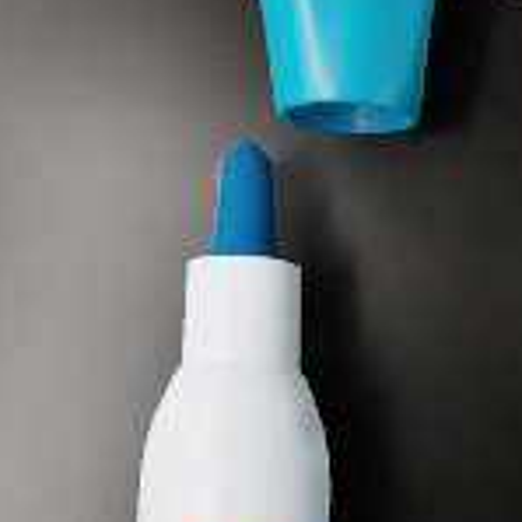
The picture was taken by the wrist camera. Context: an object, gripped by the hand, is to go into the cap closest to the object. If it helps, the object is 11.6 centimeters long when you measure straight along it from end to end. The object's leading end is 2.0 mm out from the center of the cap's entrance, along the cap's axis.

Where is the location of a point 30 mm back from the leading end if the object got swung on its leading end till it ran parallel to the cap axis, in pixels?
(240, 458)
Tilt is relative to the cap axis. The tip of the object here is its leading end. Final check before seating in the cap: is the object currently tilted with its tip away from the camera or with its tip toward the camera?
It is tilted with its tip 7° away from the camera.
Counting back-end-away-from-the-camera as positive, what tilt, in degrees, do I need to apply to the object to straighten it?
7 degrees
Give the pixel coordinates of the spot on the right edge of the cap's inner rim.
(411, 123)
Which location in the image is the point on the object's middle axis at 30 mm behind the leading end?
(236, 463)
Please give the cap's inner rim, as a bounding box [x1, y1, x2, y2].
[285, 102, 410, 132]
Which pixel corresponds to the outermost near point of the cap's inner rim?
(352, 102)
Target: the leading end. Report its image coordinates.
(246, 143)
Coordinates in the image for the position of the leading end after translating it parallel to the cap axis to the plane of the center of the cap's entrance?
(246, 123)
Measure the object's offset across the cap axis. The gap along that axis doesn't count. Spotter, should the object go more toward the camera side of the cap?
Yes
